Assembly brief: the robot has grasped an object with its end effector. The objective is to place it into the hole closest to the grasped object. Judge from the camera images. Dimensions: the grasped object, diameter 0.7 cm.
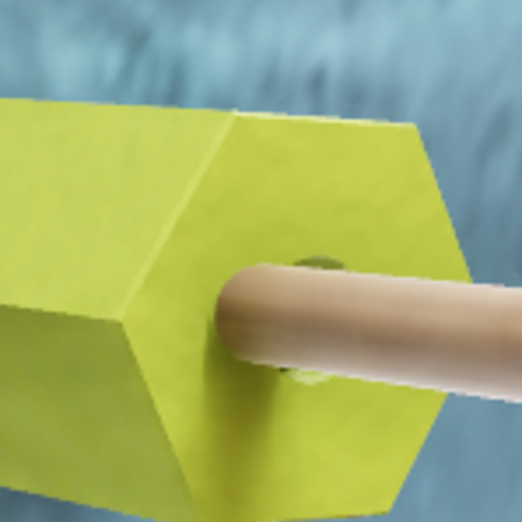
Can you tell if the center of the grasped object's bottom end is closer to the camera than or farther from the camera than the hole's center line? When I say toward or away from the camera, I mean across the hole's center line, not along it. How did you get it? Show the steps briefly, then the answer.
Leading end at (254, 312), hole at (315, 319)
Gap along the axis ≈ 0.7 mm
Pushed straight in, it lands at (247, 311)
Its miss has a component of 67.5 px closer to the camera
Scale that way ≈ 11.09 px/mm
Offset = 67.5 / 11.09 = 6.1 mm
Answer: Closer
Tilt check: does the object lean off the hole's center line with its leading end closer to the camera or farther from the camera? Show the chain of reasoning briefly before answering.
If it were straight, the object would be seen about 38° from end-on
It's seen about 29° from end-on
Its rear end leans 38 - 29 = 9° closer to the camera, so its leading end points farther from the camera
Answer: Farther
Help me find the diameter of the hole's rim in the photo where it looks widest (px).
130 px
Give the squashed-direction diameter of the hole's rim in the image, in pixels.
100 px
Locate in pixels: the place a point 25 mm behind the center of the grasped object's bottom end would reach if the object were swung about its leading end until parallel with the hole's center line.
(495, 344)
